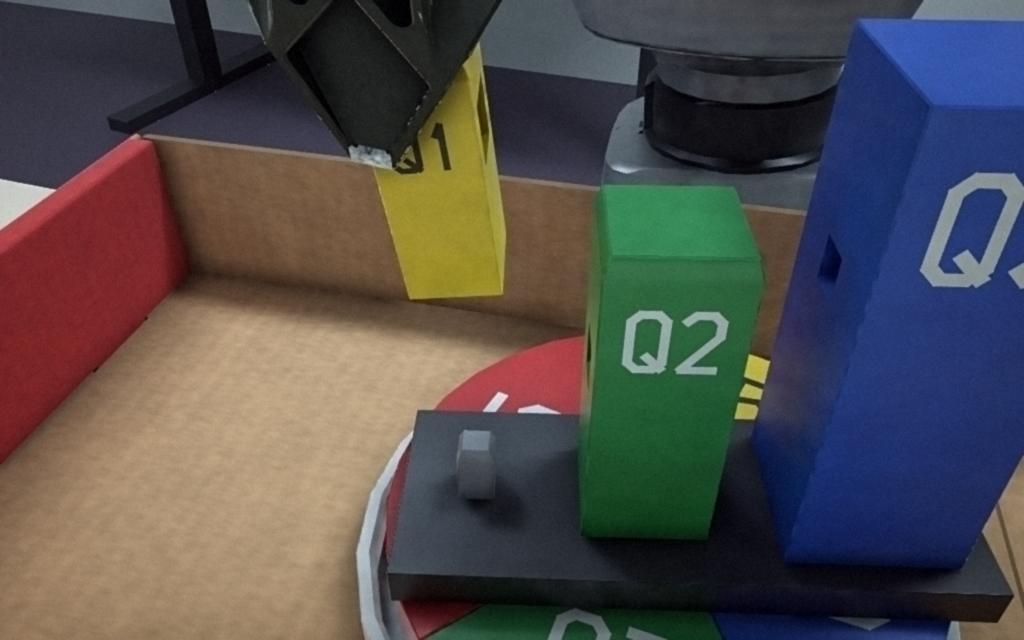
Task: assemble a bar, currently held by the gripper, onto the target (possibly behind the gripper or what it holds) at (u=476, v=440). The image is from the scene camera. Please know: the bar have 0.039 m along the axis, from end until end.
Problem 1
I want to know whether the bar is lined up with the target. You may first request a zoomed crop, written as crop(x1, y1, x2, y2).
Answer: crop(250, 100, 710, 560)
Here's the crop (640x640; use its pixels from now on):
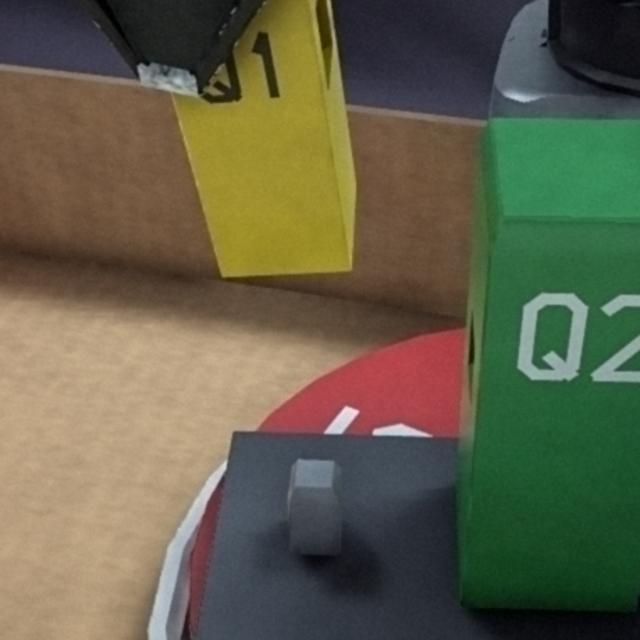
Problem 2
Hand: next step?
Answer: Swing the bar's rear end 6° to the right and 9° away from the viewer, pivoting on its bottom. Shift the bar 1.5 mm to the right and 2.4 mm toward the viewer. Then guide it straight on.
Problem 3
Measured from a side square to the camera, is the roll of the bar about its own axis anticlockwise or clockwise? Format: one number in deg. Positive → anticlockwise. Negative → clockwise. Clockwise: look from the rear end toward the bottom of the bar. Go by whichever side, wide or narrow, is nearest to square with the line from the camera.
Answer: -12
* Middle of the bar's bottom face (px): [291, 230]
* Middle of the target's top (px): [314, 473]
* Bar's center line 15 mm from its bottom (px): [269, 123]
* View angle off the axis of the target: 44°
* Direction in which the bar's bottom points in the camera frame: [0.10, 0.68, 0.73]
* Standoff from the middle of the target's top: 35.7 mm
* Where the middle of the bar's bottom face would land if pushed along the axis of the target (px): [302, 459]
